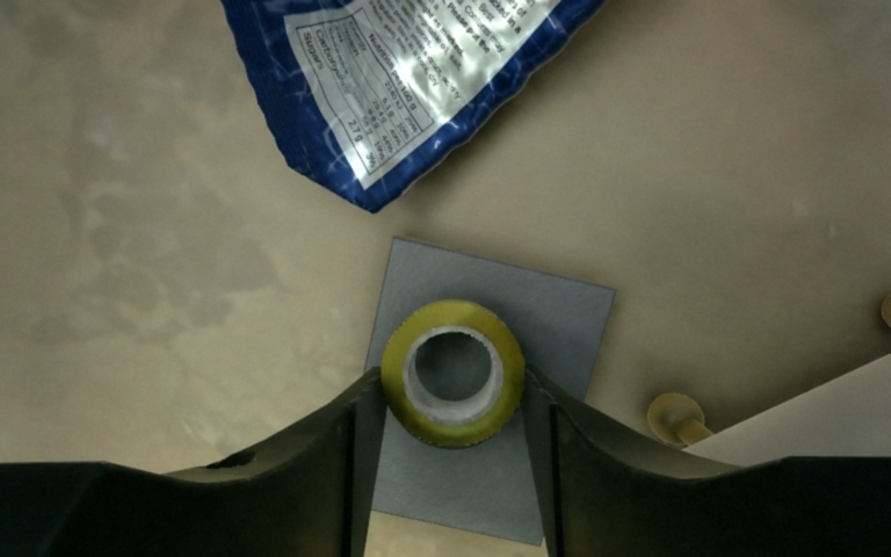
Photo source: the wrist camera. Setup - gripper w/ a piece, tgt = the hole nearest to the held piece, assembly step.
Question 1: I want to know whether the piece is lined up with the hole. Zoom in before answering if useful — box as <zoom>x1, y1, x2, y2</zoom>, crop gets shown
<zoom>260, 150, 640, 530</zoom>
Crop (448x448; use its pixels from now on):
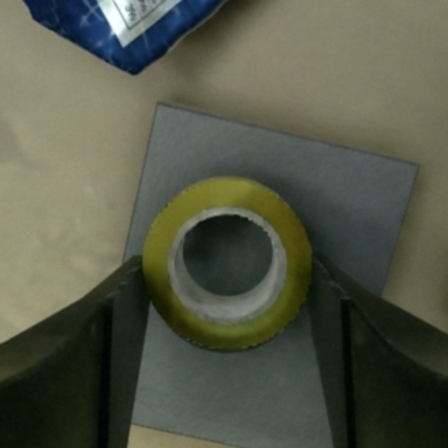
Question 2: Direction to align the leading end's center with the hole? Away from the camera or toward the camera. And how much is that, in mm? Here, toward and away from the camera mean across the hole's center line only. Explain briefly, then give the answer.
Leading end at (227, 251), hole at (227, 281)
Gap along the axis ≈ 9.3 mm
Pushed straight in, it lands at (227, 242)
Its miss has a component of 39.2 px toward the camera
Scale that way ≈ 2.8 px/mm
Offset = 39.2 / 2.8 = 14.0 mm
So: 14.0 mm away
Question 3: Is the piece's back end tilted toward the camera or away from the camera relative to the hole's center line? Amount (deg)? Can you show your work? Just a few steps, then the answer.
If it were straight, the piece would be seen about 20° from end-on
It's seen about 13° from end-on
Its back end leans 20 - 13 = 7° toward the camera, so its leading end points away from the camera
So: 7° toward
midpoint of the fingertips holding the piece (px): (227, 245)
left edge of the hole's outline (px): (150, 284)
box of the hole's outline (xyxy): [150, 205, 304, 353]
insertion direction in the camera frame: [0.00, -0.13, 0.99]
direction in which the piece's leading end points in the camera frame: [0.03, -0.02, 1.00]
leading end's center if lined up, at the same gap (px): (228, 292)
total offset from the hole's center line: 14.0 mm
